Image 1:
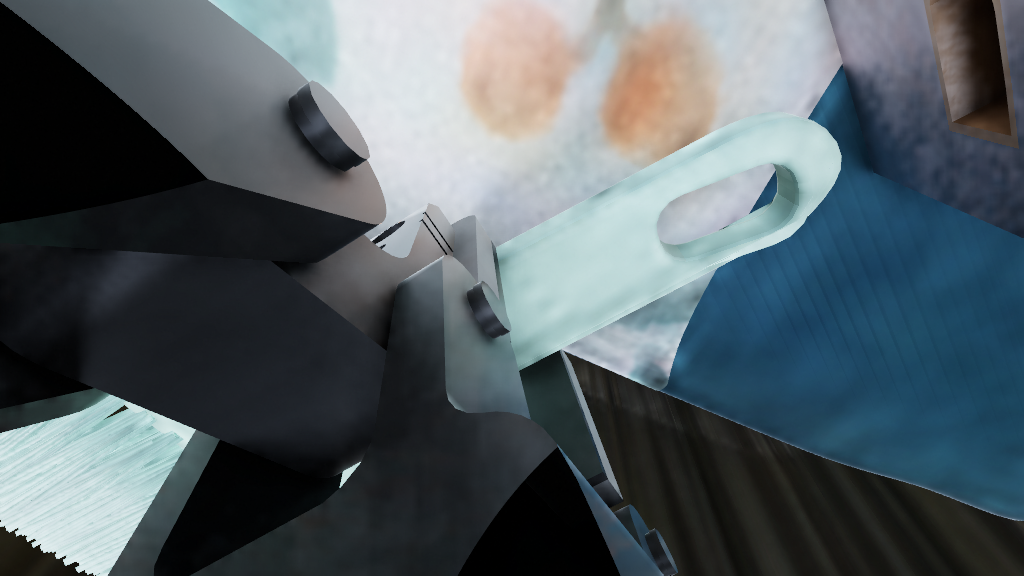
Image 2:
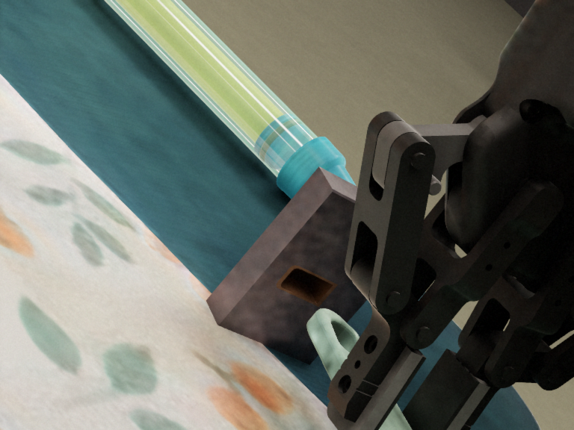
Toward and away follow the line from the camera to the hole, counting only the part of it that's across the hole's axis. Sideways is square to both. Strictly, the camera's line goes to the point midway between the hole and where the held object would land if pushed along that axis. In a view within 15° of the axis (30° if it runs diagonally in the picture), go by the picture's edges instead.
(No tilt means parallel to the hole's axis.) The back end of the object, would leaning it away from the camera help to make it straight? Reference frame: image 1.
Yes
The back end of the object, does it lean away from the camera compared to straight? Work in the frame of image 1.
No
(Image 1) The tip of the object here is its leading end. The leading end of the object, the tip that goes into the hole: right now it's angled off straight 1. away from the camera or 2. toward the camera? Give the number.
1
